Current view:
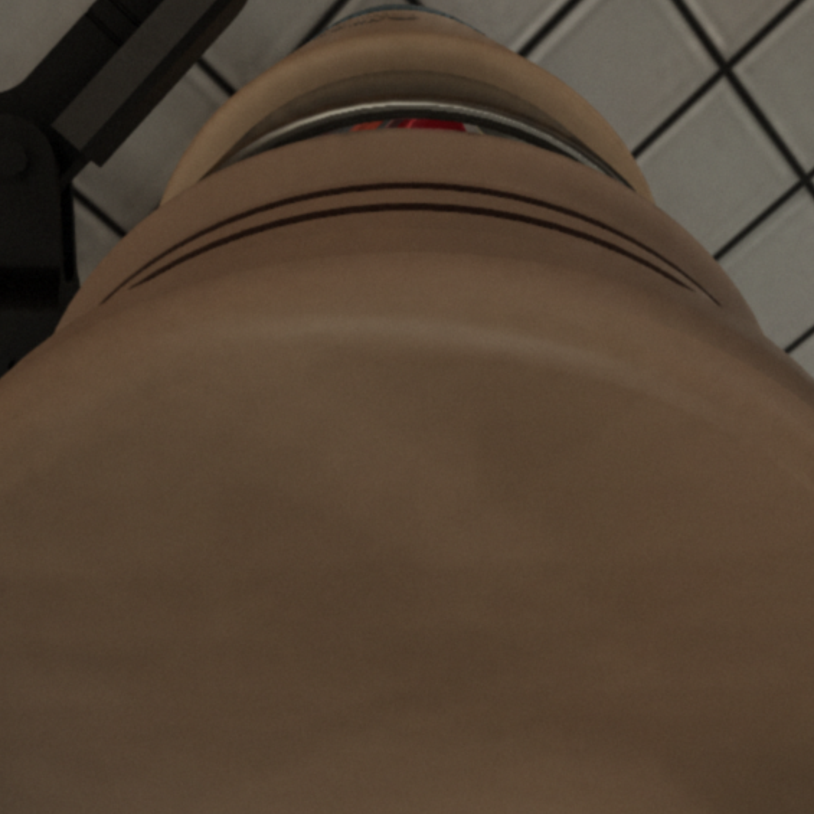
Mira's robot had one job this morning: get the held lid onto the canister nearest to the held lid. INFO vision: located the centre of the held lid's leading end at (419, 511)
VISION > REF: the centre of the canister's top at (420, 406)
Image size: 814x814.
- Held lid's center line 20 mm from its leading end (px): (421, 671)
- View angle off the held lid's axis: 34.3°
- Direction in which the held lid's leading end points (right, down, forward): [-0.06, -0.54, 0.84]
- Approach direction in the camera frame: [-0.08, -0.49, 0.87]
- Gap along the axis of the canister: 12.9 mm
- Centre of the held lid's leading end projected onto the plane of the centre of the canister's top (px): (416, 446)
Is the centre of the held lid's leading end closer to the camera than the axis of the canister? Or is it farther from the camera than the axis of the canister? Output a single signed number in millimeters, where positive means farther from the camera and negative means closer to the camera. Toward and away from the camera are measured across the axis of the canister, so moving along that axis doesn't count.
4.4
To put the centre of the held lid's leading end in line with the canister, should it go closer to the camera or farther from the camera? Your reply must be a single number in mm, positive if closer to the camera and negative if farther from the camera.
4.4
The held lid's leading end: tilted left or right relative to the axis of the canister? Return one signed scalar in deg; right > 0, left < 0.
1.2
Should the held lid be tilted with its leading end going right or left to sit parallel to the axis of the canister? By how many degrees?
1.2° left
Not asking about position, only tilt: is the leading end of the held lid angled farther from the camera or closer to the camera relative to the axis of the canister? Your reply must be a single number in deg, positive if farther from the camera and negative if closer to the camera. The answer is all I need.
-3.7
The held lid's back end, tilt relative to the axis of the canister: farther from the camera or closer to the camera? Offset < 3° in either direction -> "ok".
Farther
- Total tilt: 3.9°
